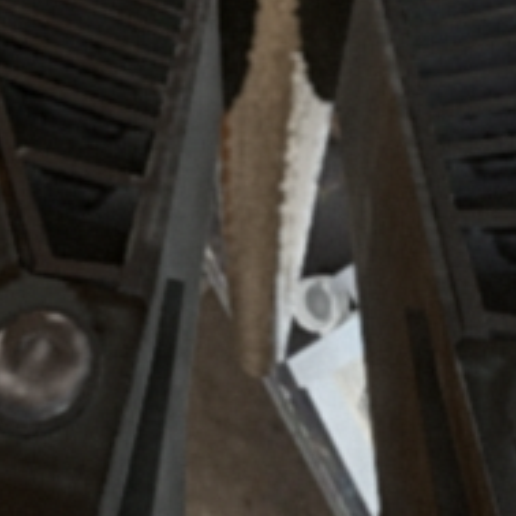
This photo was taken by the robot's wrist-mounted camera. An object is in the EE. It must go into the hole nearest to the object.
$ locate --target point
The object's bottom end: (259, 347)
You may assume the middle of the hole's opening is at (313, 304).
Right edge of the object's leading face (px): (284, 348)
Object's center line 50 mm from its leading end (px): (260, 316)
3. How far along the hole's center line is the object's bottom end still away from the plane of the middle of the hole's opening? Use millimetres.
Hard to tell when looking along the axis: probably 83 to 124 mm. A look from the side would settle it.
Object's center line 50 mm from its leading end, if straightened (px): (219, 366)
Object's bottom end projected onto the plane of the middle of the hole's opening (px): (313, 320)
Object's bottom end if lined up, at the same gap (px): (258, 323)
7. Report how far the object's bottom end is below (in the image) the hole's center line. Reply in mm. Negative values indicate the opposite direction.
+6.3
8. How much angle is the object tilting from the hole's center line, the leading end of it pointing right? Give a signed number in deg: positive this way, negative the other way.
-13
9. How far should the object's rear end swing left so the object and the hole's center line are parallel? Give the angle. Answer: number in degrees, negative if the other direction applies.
+13
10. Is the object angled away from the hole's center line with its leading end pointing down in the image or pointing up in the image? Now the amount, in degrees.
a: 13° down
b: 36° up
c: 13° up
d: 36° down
a
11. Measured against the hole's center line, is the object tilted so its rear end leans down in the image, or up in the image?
Up
